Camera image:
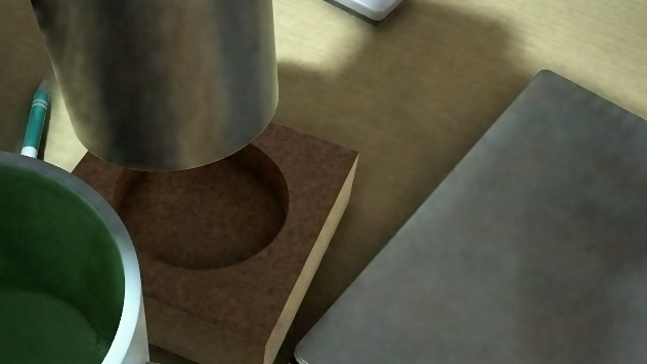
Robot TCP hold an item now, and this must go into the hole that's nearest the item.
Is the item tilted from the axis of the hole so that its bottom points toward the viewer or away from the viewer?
toward

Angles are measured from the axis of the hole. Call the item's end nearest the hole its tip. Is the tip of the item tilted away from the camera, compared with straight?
No

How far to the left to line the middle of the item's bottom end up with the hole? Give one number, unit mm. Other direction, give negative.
-9

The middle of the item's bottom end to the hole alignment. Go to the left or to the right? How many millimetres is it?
right, 9 mm

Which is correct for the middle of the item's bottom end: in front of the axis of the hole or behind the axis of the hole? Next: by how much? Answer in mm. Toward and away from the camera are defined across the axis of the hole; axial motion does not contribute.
in front, 14 mm

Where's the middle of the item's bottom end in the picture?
(176, 106)

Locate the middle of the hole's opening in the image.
(201, 196)

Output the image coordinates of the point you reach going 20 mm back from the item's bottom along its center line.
(167, 58)

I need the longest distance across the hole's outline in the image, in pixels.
176 px

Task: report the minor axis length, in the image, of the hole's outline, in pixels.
137 px

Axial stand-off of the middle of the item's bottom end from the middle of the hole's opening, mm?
69 mm

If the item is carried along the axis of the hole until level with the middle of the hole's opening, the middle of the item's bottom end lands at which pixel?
(181, 223)

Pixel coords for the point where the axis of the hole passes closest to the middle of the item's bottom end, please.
(200, 78)
